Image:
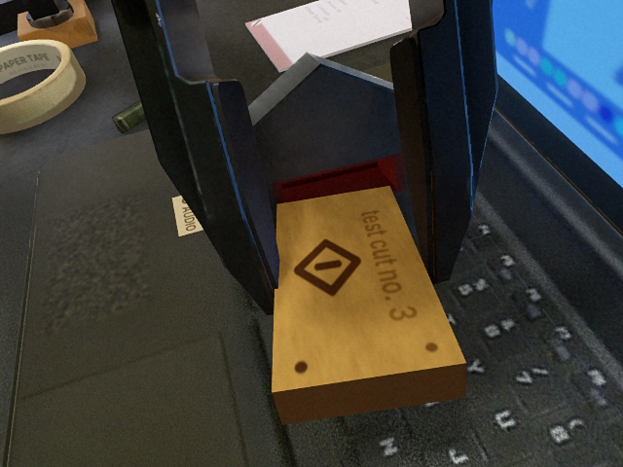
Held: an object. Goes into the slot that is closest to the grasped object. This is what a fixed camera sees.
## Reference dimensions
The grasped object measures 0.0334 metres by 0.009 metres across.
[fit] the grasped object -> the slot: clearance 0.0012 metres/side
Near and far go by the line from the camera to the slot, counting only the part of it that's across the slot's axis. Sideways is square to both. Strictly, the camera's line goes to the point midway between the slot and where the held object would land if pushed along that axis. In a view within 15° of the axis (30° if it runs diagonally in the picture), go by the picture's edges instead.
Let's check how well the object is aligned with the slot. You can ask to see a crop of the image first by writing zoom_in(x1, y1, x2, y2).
zoom_in(210, 127, 550, 467)
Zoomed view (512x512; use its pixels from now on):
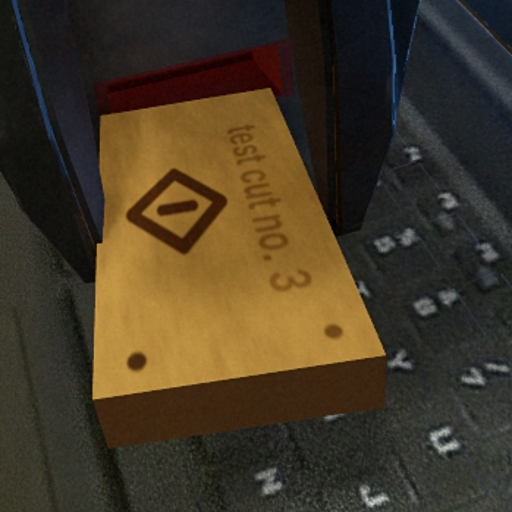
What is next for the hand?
Swing the object's back end 8 degrees right, pivoting on its leading end. Move the object 0.0045 m right and 0.0016 m to the near side. Then guide it straight in.
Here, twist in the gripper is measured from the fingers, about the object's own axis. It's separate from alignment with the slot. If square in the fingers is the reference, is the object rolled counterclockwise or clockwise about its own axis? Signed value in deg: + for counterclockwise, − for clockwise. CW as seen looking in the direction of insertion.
-1
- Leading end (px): (188, 121)
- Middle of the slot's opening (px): (196, 89)
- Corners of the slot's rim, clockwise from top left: (106, 84), (277, 44), (282, 94), (117, 133)
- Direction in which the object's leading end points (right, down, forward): [-0.04, -0.52, 0.85]
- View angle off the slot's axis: 26 degrees
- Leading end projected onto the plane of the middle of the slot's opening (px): (180, 106)
